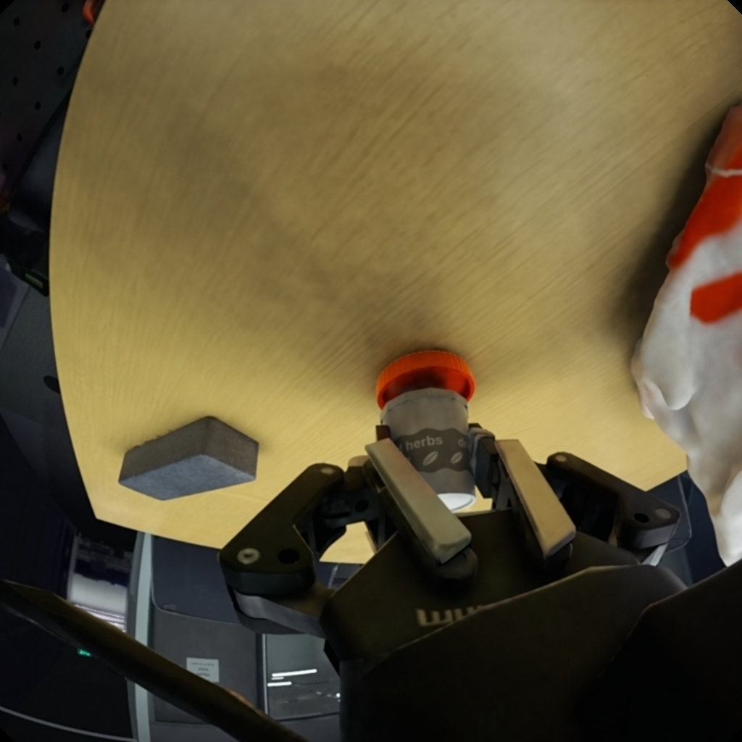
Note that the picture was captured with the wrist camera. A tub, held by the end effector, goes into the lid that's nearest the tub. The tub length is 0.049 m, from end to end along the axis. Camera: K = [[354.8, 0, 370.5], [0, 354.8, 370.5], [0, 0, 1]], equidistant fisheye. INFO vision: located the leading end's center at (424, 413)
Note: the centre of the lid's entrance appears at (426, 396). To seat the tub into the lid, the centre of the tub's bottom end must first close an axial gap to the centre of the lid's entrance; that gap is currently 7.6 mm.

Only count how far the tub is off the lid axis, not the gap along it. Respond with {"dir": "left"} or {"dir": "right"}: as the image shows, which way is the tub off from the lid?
{"dir": "left"}
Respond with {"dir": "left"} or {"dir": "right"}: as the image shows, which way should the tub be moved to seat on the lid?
{"dir": "right"}
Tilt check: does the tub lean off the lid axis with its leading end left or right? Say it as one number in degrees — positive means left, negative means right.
-1
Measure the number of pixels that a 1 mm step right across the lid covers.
1.9
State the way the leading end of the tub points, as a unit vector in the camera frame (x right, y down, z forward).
[-0.04, -0.79, 0.61]
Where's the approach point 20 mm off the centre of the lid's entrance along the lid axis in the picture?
(432, 430)
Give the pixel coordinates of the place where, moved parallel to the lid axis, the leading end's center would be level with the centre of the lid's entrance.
(422, 400)
